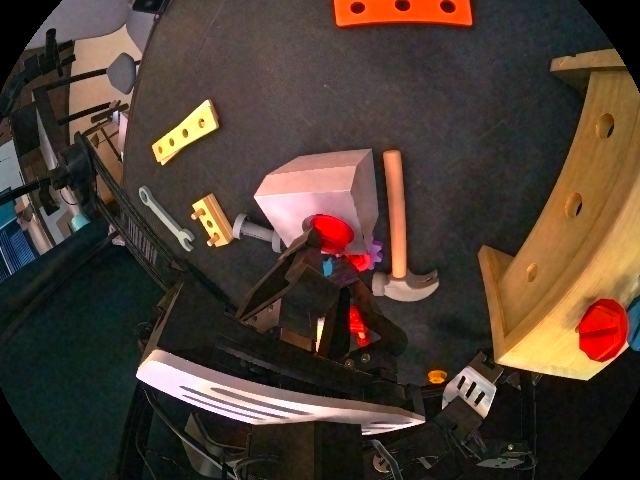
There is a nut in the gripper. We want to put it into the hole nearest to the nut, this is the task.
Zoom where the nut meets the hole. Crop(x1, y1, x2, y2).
crop(260, 170, 380, 290)
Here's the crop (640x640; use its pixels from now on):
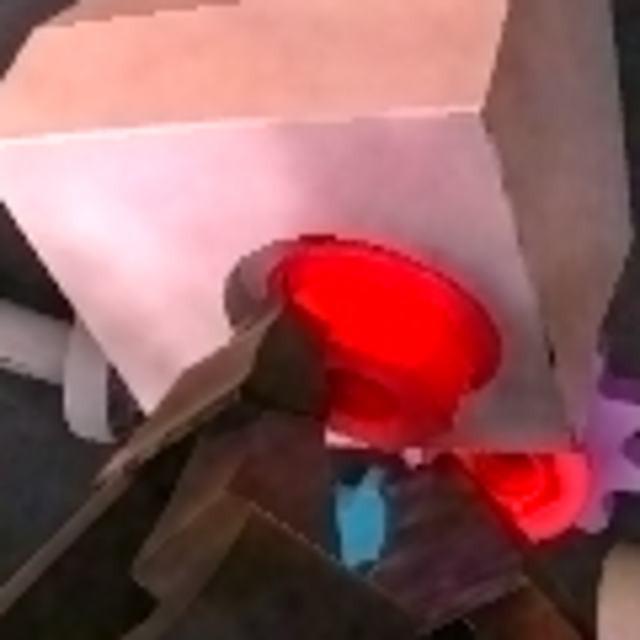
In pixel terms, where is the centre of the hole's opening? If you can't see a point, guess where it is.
[354, 329]
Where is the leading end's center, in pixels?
[383, 321]
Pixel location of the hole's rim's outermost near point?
[377, 245]
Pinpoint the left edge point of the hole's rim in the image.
[223, 291]
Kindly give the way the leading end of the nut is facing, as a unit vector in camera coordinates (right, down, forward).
[0.32, -0.82, 0.48]
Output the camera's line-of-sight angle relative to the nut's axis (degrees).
58.3
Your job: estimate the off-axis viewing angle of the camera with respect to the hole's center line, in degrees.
54.3
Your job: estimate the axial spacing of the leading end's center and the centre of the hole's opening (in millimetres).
1.7
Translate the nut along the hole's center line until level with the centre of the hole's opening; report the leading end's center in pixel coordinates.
[386, 311]
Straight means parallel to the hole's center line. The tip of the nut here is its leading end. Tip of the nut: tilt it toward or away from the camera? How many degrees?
Away, 4.7°
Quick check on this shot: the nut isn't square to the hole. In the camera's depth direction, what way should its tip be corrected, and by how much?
Away from the camera, 4.7°
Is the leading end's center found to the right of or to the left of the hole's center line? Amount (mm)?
3.7 mm right
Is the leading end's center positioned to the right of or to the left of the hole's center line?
right
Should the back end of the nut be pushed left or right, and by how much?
Right, 3.8°
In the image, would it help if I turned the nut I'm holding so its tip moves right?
No
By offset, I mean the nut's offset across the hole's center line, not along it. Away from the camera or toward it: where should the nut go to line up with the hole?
Away from it
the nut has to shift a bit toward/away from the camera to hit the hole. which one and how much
away, 6.2 mm
